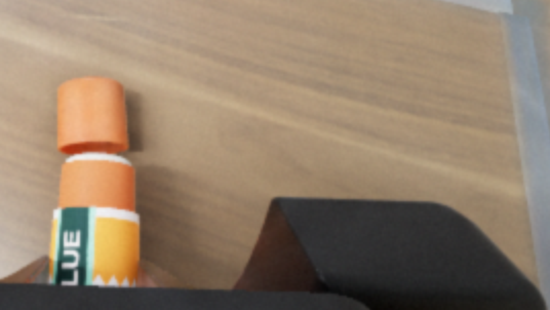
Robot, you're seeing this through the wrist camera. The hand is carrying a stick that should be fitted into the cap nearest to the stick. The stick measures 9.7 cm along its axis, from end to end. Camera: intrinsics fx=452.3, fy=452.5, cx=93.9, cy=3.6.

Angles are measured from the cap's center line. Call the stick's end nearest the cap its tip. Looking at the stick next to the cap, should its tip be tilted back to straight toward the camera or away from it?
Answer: Its tip should be tilted back toward the camera.
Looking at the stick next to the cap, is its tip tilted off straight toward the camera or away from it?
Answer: Its tip is tilted off away from the camera.
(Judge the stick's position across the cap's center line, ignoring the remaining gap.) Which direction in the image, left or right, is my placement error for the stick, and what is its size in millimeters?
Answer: Right, 2 mm
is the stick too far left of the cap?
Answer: no
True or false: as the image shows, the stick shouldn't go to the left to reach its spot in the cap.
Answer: False
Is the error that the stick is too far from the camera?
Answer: No
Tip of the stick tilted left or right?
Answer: Right
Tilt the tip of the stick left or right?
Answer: Left
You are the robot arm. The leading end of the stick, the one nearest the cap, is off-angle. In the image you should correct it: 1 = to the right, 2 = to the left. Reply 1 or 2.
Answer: 2
